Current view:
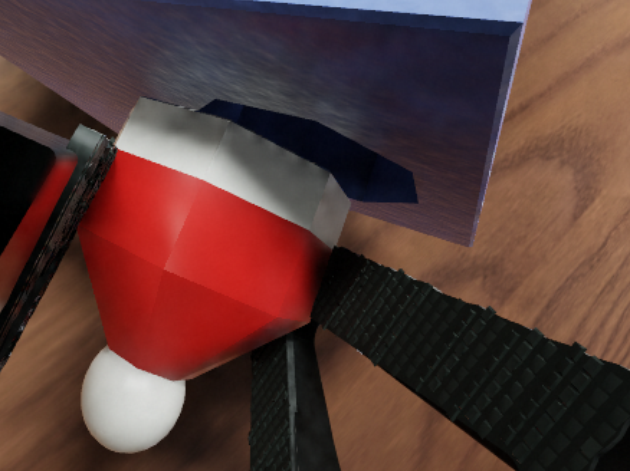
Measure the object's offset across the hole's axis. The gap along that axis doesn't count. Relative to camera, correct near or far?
Far
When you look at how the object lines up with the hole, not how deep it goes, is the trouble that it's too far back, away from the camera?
No
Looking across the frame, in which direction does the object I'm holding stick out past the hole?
To the left.
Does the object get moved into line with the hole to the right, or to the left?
right
